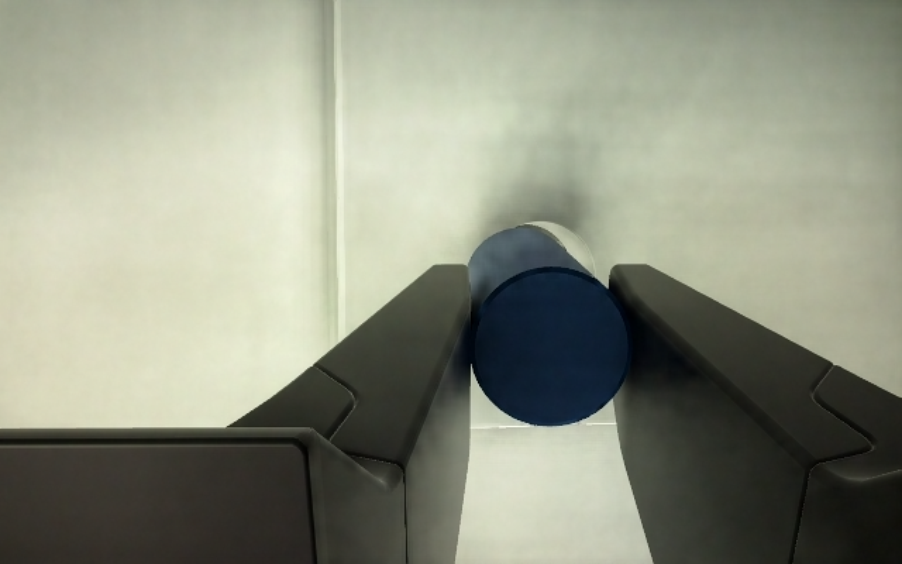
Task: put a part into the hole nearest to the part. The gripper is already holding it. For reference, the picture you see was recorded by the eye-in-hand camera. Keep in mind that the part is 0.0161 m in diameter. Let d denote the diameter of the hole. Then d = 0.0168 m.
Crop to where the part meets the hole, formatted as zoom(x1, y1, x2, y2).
zoom(350, 110, 750, 510)
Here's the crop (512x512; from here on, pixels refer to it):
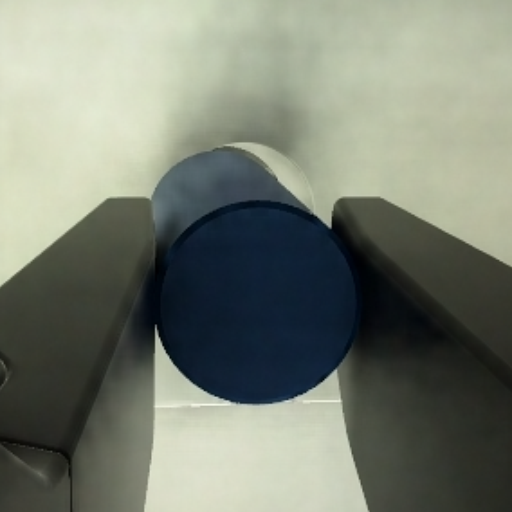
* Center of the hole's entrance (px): [244, 212]
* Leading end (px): [216, 220]
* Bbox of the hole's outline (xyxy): [176, 142, 312, 282]
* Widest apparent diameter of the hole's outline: 140 px
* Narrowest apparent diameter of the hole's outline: 134 px
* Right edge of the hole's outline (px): [313, 212]
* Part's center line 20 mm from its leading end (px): [230, 246]
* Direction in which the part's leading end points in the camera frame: [0.00, -0.13, 0.99]
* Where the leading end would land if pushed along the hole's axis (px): [207, 218]

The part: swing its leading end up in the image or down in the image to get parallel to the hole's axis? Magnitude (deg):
6° down

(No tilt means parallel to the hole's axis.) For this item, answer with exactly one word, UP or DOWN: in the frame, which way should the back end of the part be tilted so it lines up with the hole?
UP

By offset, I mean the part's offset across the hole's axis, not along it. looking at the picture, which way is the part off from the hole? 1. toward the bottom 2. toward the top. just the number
1

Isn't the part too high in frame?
No

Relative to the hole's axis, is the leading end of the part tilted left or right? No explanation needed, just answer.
Right

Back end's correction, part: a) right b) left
a
